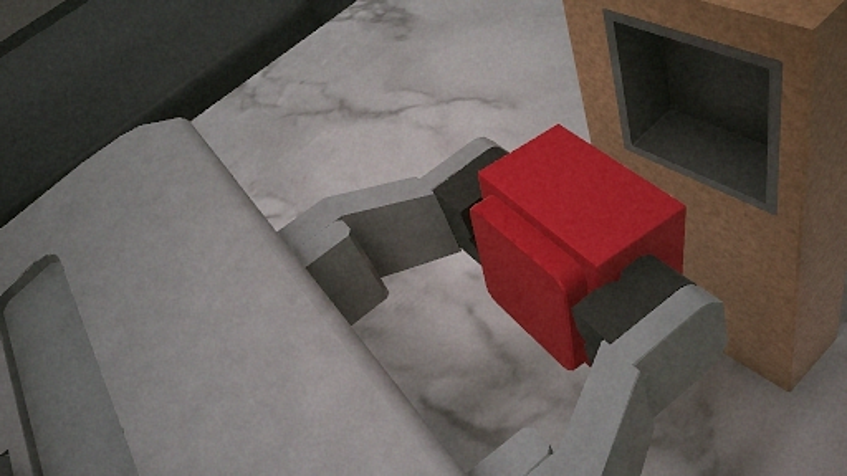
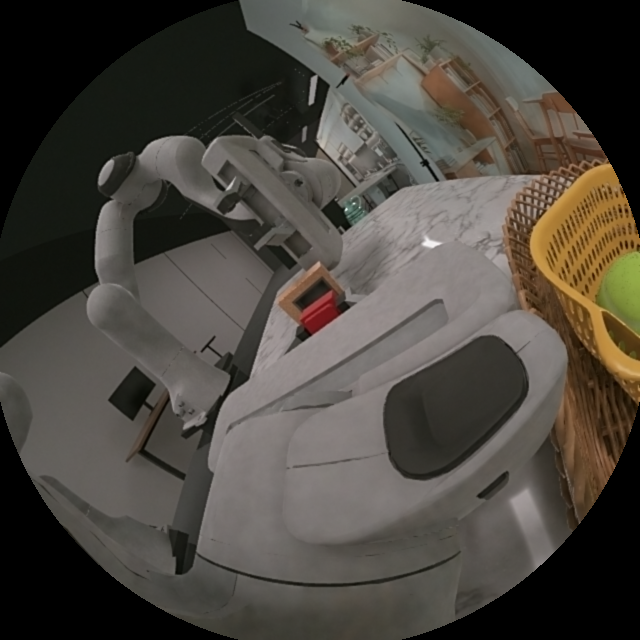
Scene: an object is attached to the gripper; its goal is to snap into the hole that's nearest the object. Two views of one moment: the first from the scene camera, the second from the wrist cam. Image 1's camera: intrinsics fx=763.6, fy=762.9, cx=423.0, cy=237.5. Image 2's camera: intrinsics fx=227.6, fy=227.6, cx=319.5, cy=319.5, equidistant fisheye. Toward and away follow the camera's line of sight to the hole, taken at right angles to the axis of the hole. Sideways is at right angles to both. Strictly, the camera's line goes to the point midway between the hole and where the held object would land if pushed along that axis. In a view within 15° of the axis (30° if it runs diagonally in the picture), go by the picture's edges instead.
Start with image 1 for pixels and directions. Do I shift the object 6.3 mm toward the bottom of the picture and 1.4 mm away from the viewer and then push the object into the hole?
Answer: Not yet. That move goes the wrong way. Tilt the object's rear end 8.9° toward the bottom of the picture, pivoting on its leading end. Turn it 2.1° anticlockwise, as seen from its rear end. Shift the object 6.3 mm toward the top of the picture and 1.4 mm away from the viewer. Then slide it straight in.
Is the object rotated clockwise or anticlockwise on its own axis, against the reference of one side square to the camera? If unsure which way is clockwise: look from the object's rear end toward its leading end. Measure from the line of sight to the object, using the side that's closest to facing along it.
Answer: Anticlockwise
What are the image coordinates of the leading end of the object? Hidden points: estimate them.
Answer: [619, 223]
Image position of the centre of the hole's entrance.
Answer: [690, 112]
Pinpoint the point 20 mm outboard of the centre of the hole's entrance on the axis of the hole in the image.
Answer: [625, 173]
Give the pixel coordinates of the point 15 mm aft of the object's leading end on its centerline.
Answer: [558, 265]
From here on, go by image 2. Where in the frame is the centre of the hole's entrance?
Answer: [320, 303]
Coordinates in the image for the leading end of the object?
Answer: [329, 314]
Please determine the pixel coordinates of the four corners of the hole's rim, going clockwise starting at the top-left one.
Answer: [294, 302], [321, 279], [344, 304], [318, 325]
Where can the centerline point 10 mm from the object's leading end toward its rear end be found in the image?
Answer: [328, 319]
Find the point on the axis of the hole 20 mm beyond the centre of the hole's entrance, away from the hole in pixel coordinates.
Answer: [321, 312]
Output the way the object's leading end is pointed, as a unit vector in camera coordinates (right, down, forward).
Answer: [0.10, -0.44, 0.89]
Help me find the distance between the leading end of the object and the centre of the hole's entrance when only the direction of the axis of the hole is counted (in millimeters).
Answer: 29.3
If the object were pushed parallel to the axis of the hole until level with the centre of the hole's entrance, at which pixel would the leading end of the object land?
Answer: [326, 301]
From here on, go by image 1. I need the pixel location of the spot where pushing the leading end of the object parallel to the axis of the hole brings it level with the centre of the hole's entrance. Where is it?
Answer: [716, 131]
